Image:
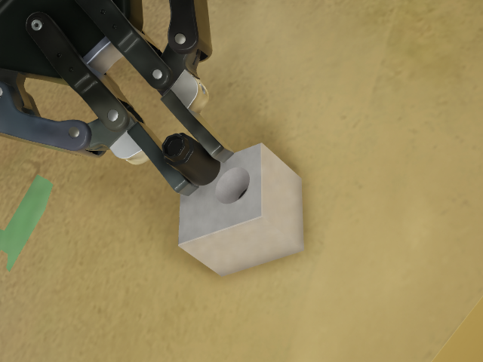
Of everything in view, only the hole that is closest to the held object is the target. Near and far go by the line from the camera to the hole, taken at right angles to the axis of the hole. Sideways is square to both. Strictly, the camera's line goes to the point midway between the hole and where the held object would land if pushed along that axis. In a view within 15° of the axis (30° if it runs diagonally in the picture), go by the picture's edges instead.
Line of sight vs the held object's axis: 34 degrees
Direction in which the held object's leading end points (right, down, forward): [0.43, 0.32, 0.84]

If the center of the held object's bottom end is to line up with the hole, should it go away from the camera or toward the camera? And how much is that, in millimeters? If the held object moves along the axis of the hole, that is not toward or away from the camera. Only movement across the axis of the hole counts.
0 mm

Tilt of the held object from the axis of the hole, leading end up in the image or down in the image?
Up

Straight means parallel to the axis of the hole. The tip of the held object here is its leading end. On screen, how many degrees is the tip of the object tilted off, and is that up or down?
2°, up
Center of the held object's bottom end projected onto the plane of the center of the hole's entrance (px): [229, 188]
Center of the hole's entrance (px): [232, 185]
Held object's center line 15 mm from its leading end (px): [188, 156]
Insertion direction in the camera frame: [0.55, 0.46, 0.69]
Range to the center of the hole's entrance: 49.6 cm
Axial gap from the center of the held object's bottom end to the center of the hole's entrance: 20 mm

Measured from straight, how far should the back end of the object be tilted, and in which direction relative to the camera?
14°, away from the camera
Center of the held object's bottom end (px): [204, 168]
